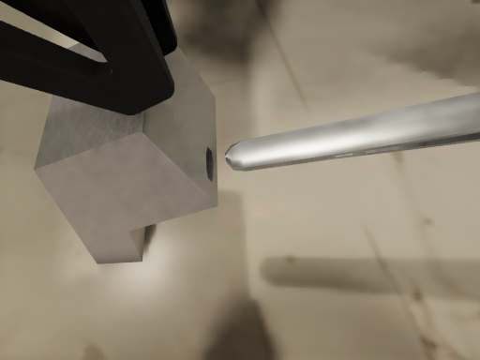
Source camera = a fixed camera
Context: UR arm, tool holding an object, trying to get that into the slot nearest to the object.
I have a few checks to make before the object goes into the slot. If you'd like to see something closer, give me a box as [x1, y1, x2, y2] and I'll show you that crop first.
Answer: [180, 70, 360, 250]
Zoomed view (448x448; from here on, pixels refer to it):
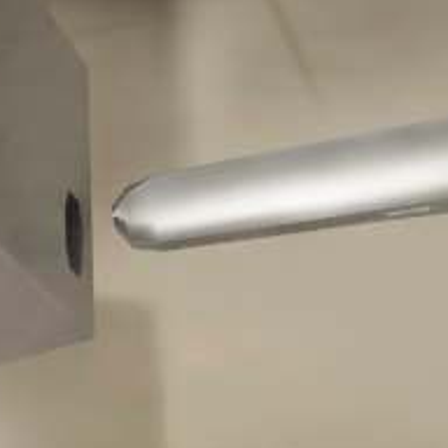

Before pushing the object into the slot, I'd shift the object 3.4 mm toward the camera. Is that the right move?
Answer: Not yet. Swing the object's rear end 8° up in the image and 10° toward the camera, pivoting on its leading end. Then make that move, and guide it straight in.
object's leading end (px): (115, 219)
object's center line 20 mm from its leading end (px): (264, 194)
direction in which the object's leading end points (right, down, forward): [-0.98, 0.16, 0.15]
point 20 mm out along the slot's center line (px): (214, 189)
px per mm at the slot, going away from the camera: 2.8

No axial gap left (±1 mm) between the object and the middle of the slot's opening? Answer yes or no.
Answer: no
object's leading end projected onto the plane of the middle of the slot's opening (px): (82, 229)
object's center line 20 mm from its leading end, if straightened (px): (256, 175)
